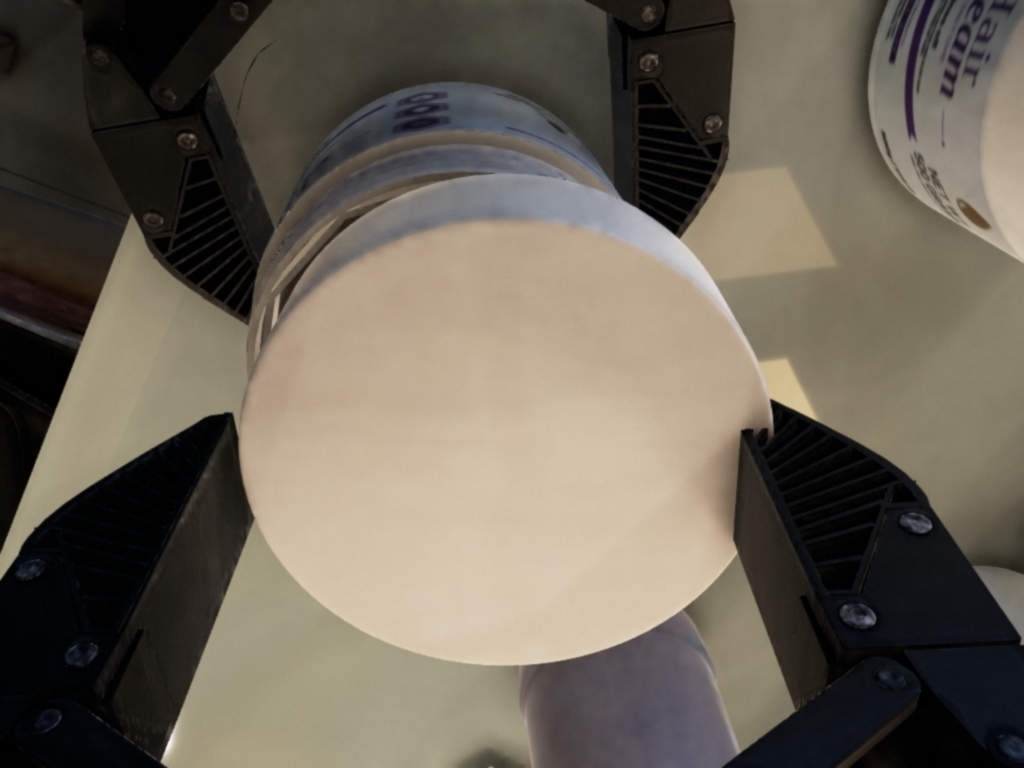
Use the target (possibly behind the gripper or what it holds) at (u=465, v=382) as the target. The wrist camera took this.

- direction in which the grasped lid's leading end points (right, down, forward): [-0.01, -0.48, 0.88]
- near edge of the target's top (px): (439, 171)
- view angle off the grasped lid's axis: 29.8 degrees
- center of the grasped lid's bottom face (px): (506, 405)
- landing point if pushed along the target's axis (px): (503, 387)

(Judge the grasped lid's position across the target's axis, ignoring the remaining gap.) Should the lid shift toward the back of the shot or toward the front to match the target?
Toward the front

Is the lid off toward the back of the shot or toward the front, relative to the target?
Toward the back

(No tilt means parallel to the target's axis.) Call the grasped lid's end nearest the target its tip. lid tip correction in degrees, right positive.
-4.0
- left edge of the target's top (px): (251, 406)
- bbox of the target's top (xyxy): [245, 172, 674, 550]
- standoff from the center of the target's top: 8 mm
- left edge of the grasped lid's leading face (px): (274, 423)
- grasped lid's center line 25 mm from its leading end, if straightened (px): (516, 470)
